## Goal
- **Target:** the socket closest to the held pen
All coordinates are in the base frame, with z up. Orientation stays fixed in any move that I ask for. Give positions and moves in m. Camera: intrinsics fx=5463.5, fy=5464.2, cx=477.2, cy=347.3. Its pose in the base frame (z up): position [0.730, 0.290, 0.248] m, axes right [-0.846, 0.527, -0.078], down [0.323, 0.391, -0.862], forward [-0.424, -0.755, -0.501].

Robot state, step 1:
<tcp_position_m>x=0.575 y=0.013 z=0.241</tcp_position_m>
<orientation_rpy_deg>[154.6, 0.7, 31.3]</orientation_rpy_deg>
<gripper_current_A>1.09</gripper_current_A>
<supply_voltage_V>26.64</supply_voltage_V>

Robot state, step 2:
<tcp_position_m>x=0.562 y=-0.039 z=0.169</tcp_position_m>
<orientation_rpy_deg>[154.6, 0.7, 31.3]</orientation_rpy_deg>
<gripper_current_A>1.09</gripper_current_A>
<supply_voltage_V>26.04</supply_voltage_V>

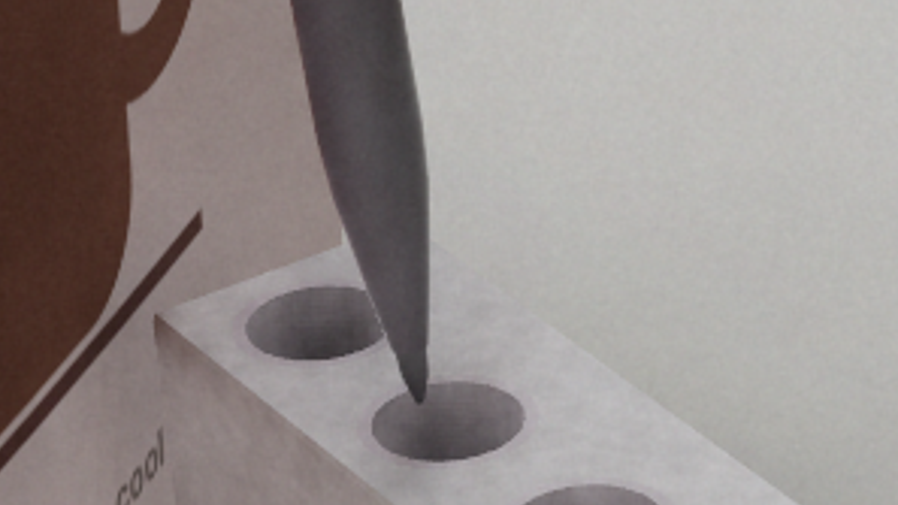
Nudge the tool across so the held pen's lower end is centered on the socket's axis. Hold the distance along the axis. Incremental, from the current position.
x=0.000 y=0.004 z=0.000

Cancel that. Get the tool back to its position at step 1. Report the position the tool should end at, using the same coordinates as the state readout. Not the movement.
x=0.575 y=0.013 z=0.241

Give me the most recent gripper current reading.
1.09 A

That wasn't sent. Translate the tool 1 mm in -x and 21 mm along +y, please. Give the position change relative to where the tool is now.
x=-0.001 y=0.021 z=0.000
